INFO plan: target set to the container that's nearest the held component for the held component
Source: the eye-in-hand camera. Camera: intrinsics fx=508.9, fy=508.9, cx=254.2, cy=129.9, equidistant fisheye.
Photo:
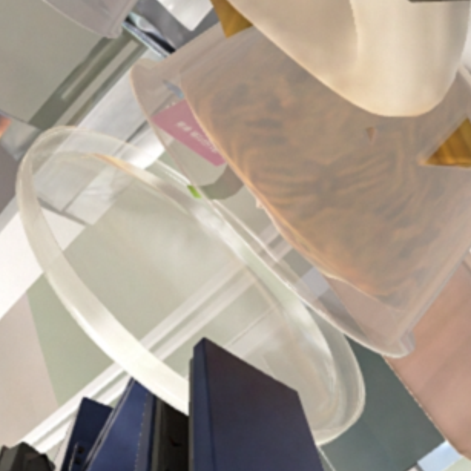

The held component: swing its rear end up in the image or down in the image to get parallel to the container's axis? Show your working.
Leading end at (212, 262)
10 mm back along its center line: (192, 283)
If it were straight, that would be at (190, 281)
The difference has a component of 2.8 px down in the image
At about 3.15 px/mm, that's 2.8 / 3.15 = 0.9 mm
Its rear end leans asin(0.9 / 10) = 5° that way, so its leading end points up in the image
Answer: up
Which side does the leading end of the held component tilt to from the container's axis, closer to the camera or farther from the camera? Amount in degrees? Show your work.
Leading end at (212, 262)
10 mm back along its center line: (192, 283)
If it were straight, that would be at (190, 281)
The difference has a component of 0.1 px farther from the camera
At about 1.21 px/mm, that's 0.1 / 1.21 = 0.1 mm
Its rear end leans asin(0.1 / 10) = 1° that way, so its leading end points closer to the camera
Answer: 1 degree closer
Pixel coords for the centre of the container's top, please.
(277, 203)
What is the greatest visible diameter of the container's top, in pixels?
401
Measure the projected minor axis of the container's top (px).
76
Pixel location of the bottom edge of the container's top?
(406, 338)
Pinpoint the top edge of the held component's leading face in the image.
(71, 126)
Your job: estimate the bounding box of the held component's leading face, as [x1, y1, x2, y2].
[28, 126, 365, 432]
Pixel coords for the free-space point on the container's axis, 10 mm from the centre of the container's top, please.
(254, 224)
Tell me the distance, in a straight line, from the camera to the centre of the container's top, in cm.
16.4 cm
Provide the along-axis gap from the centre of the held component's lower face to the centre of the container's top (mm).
25.6
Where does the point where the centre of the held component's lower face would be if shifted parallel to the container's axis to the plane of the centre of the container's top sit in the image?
(271, 207)
